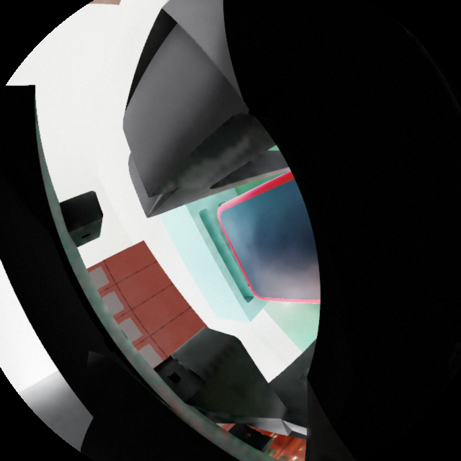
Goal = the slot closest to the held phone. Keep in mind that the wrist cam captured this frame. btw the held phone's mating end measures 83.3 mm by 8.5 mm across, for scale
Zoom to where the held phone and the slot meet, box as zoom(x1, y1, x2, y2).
zoom(170, 180, 360, 370)
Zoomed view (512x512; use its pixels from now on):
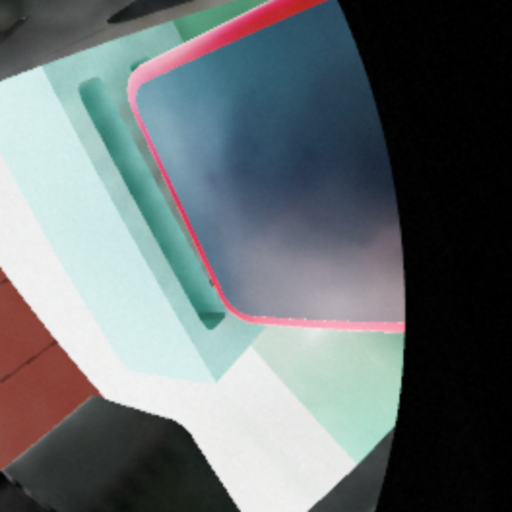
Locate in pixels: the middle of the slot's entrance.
[154, 208]
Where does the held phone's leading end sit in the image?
[184, 204]
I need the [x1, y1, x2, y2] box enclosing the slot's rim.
[82, 79, 223, 328]
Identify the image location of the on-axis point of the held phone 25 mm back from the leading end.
[246, 195]
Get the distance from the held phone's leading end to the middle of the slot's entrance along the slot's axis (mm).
5
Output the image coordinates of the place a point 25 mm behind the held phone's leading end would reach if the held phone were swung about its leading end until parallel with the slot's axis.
[245, 187]
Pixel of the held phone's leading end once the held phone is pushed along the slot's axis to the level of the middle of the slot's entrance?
[173, 206]
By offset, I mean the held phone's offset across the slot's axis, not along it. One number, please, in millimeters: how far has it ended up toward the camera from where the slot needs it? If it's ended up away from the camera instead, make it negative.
-7 mm
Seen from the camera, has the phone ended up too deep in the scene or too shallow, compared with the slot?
Too deep
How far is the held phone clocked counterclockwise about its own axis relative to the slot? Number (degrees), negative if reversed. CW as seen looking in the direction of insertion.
0.1
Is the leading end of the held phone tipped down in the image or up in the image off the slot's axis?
up
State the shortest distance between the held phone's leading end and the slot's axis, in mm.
7
